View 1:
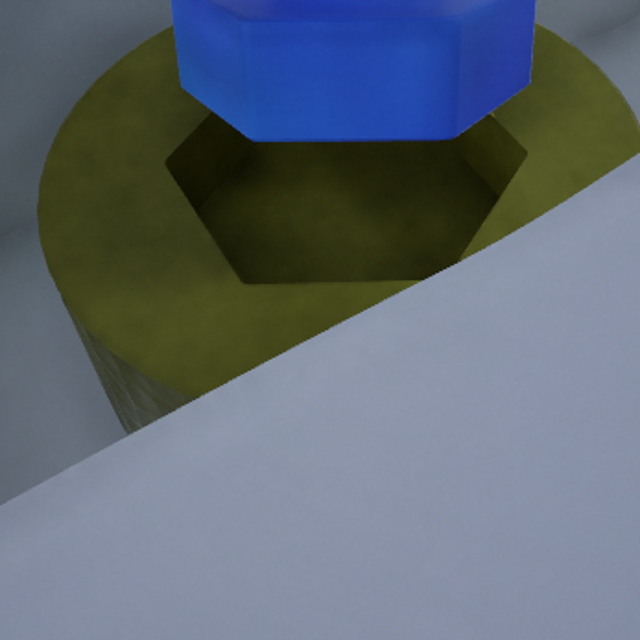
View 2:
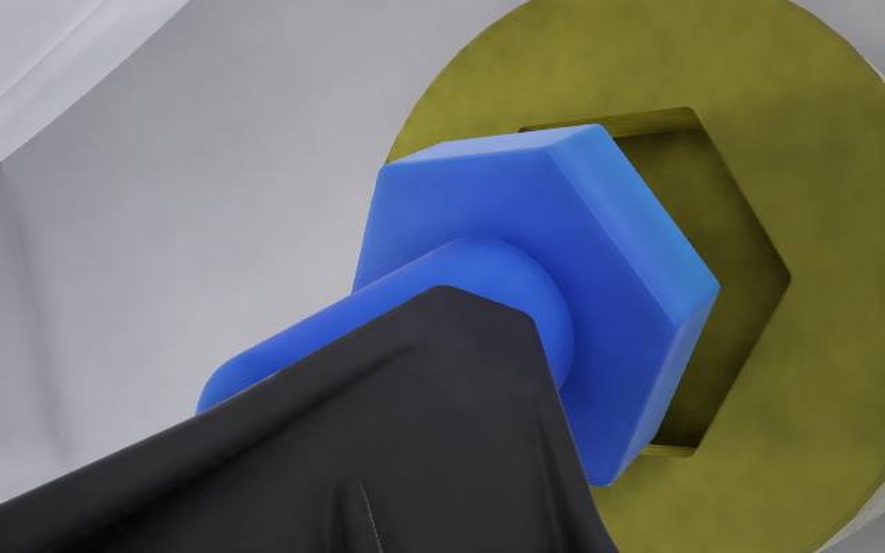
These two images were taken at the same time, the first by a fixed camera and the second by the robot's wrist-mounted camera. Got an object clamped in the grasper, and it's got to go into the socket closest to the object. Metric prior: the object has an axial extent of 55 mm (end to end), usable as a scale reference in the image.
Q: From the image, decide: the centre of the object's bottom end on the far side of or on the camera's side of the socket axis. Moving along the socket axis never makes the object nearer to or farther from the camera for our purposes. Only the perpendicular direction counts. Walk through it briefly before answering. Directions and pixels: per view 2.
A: View 2: leading end at [546, 287], socket at [600, 282]
View 1: leading end at [355, 87], socket at [346, 157]
Let g be the gap along the axis, d the offset away from view 2's camera, and s the offset downward in view 2
s ≈ 1.6 mm
In view 2 it looks 7.0 mm out along the axis: 0.45 g + 0.89 d - 0.01 s = 7.0
In view 1 it looks 9.6 mm out along the axis: 0.73 g - 0.12 d + 0.68 s = 9.6
Solving: g = 12.0 mm, d = 1.8 mm
Answer: Far side
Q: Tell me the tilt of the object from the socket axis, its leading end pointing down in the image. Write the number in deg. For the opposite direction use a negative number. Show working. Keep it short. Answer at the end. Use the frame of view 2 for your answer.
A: Leading end at [546, 287]
10 mm back along its center line: [509, 313]
If it were straight, that would be at [507, 283]
The difference has a component of 29.0 px down in the image
At about 7.86 px/mm, that's 29.0 / 7.86 = 3.7 mm
Its back end leans asin(3.7 / 10) = 22° that way, so its leading end points up in the image
Answer: -22
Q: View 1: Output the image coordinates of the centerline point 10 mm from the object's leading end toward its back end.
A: [354, 14]
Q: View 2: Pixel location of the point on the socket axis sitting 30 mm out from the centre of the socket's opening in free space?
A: [487, 268]
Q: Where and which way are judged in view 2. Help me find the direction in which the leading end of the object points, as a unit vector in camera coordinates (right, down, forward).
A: [0.55, -0.31, 0.77]
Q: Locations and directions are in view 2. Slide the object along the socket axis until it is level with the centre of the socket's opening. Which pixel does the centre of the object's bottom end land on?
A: [587, 292]
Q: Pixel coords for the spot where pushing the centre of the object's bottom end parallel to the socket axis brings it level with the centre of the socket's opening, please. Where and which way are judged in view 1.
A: [359, 150]
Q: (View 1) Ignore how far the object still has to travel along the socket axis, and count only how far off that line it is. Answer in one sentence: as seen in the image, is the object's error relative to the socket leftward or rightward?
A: Its error is rightward.
